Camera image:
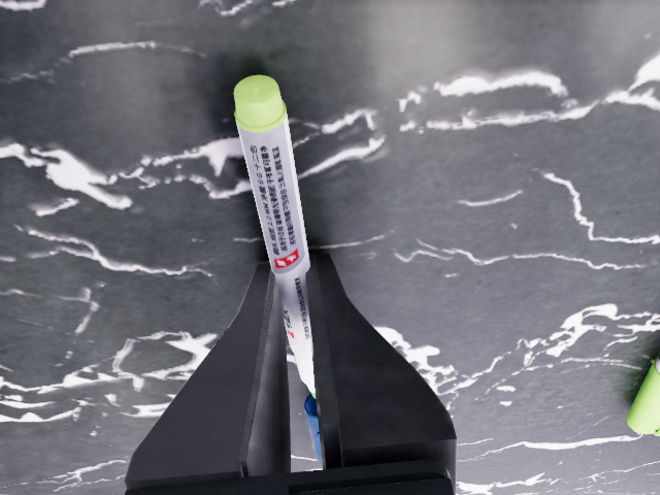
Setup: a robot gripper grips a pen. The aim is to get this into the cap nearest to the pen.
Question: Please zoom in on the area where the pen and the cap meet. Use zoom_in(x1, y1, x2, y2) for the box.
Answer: zoom_in(240, 330, 350, 440)
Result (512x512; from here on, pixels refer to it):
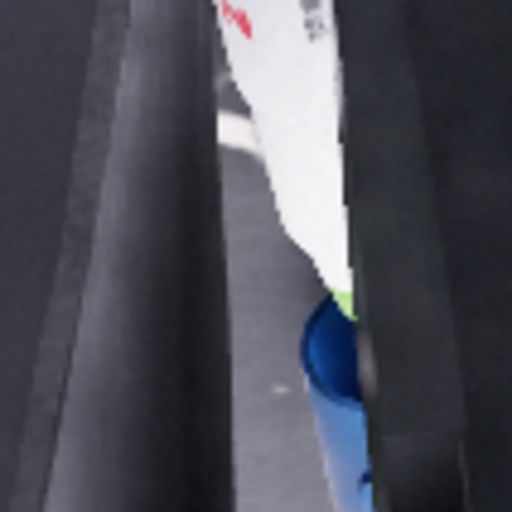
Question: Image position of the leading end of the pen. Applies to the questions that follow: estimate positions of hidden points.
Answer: (358, 314)
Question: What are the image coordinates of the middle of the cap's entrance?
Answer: (373, 343)
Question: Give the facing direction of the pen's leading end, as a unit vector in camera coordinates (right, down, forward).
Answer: [0.08, 0.61, 0.79]
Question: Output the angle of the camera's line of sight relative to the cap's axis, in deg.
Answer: 28°
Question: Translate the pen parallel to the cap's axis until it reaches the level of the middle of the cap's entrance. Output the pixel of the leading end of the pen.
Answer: (358, 315)
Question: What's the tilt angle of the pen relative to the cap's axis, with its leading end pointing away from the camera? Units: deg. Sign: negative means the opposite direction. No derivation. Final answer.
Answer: 2
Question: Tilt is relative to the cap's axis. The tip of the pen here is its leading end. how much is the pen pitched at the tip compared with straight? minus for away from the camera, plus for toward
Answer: -2°
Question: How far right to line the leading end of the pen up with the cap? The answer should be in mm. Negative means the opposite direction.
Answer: 0.6
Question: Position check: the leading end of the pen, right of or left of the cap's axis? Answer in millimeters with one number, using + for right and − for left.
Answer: -0.6
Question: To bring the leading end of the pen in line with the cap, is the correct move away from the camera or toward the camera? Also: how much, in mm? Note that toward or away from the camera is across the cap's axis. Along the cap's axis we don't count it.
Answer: Toward, 2.5 mm
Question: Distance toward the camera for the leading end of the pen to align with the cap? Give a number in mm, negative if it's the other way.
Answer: 2.5
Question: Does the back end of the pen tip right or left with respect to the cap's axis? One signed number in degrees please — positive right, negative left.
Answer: 1
